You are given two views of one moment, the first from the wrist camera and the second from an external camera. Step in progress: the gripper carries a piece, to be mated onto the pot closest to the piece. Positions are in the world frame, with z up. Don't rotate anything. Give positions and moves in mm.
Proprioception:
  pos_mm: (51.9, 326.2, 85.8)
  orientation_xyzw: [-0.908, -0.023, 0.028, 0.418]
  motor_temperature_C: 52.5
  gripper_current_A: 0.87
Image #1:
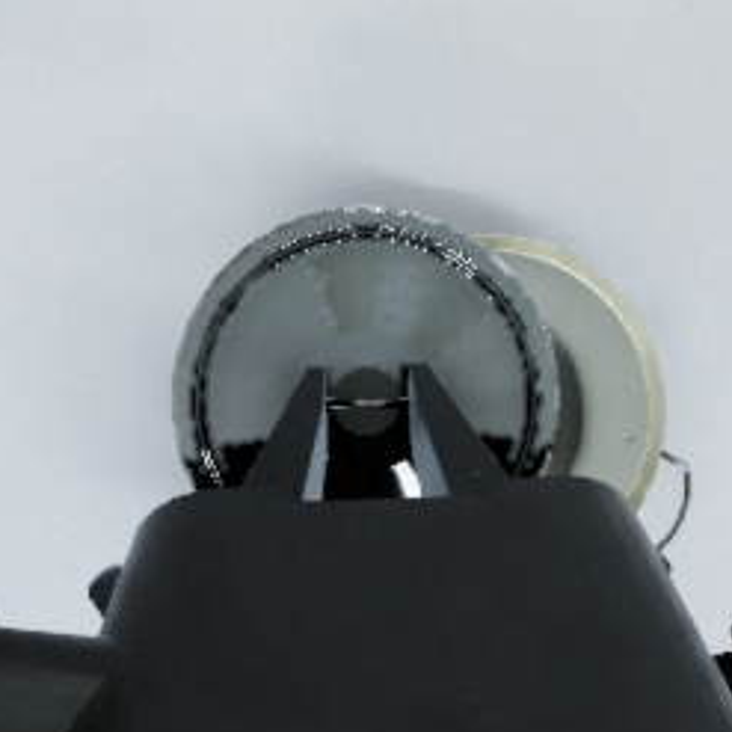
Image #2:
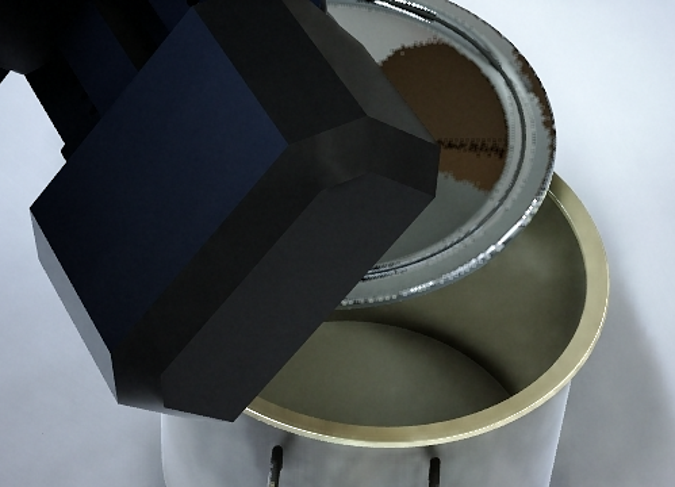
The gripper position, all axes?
(51.9, 326.2, 85.8)
